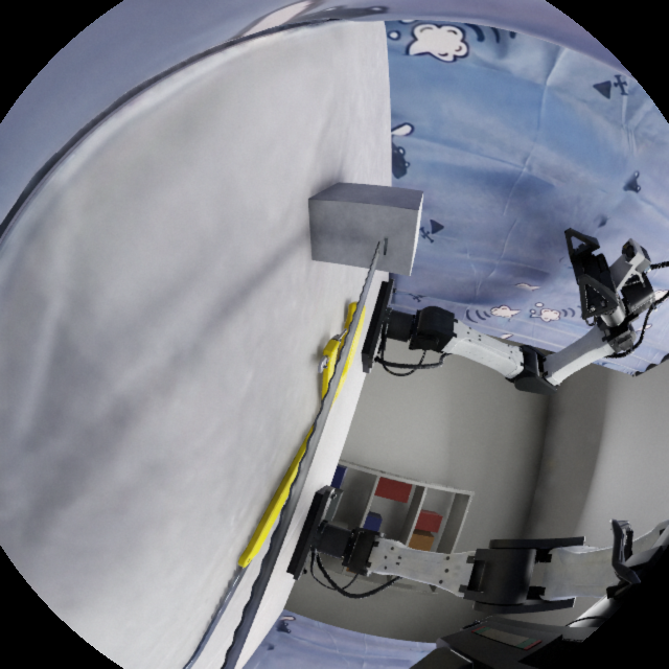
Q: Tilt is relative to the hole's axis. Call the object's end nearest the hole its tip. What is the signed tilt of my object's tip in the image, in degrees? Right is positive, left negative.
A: -4°

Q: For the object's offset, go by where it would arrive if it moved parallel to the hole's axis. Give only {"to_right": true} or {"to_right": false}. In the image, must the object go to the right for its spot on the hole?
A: {"to_right": true}

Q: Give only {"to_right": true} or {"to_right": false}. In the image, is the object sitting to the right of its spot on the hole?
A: {"to_right": false}

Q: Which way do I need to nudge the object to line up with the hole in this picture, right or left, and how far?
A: Right, 3 mm
